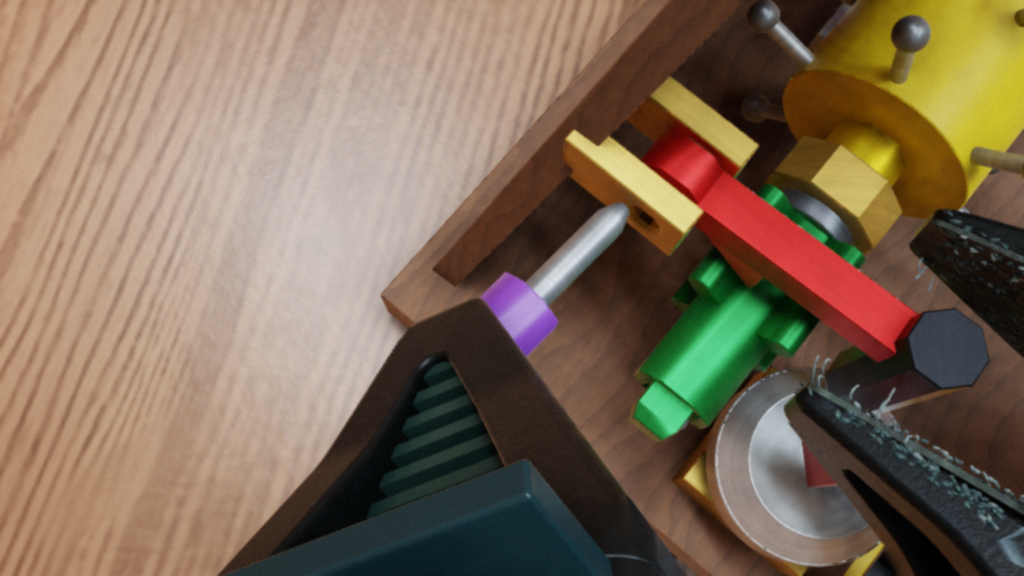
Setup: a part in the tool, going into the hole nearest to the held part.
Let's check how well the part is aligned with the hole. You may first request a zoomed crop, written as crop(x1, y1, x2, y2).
crop(480, 110, 700, 330)
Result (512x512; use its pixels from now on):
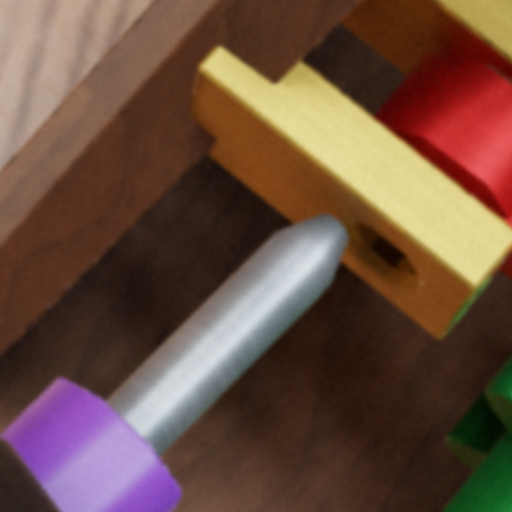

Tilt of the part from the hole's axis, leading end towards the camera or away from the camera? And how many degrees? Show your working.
Leading end at (336, 225)
30 mm back along its center line: (74, 486)
If it were straight, that would be at (95, 509)
The difference has a component of 2.7 px towards the camera
At about 2.11 px/mm, that's 2.7 / 2.11 = 1.3 mm
Its rear end leans asin(1.3 / 30) = 2° that way, so its leading end points away from the camera
So: 2° away

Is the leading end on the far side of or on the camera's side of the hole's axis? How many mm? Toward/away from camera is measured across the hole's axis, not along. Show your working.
Leading end at (336, 225), hole at (380, 255)
Gap along the axis ≈ 1.4 mm
Pushed straight in, it lands at (347, 212)
Its miss has a component of 11.9 px towards the camera
Scale that way ≈ 3.96 px/mm
Offset = 11.9 / 3.96 = 3.0 mm
So: 3.0 mm to the camera's side

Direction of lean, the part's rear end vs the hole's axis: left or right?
left
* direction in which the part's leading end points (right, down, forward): [0.69, -0.69, 0.22]
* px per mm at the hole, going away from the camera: 3.9
